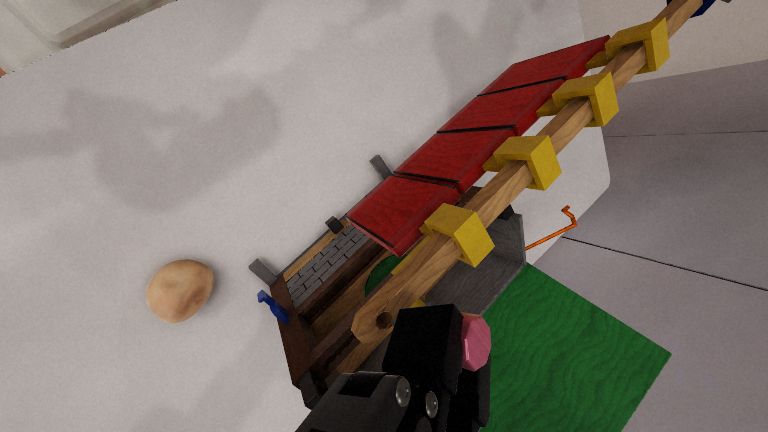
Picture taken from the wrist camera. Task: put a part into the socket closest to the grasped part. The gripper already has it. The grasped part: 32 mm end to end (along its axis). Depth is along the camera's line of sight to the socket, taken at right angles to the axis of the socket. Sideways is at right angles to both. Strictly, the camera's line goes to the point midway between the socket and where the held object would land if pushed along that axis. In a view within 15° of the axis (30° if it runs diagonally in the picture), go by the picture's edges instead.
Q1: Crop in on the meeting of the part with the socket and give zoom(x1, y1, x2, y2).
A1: zoom(340, 260, 440, 360)
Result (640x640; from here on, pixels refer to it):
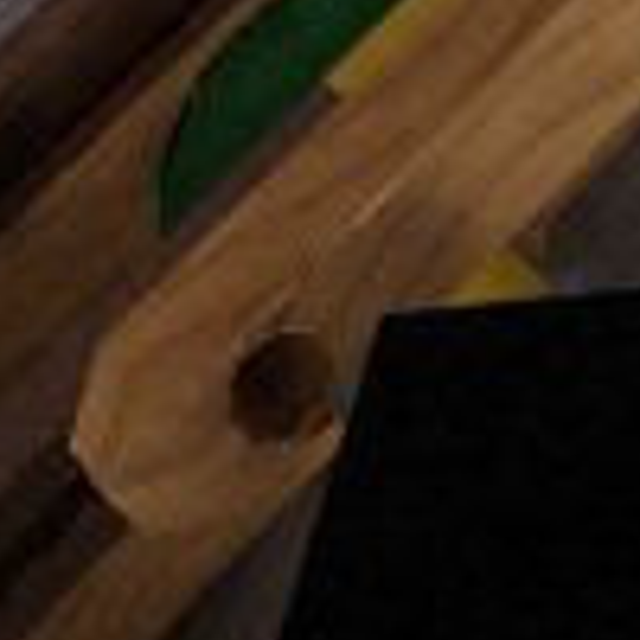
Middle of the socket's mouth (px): [283, 384]
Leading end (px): [341, 400]
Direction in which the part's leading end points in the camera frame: [-0.69, 0.09, 0.72]
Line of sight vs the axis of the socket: 41 degrees
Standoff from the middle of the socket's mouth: 4.2 mm
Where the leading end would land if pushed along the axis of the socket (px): [305, 361]
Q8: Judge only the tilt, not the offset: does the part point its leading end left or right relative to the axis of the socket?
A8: Left
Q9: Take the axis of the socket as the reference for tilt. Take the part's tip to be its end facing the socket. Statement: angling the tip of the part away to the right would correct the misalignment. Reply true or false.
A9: true
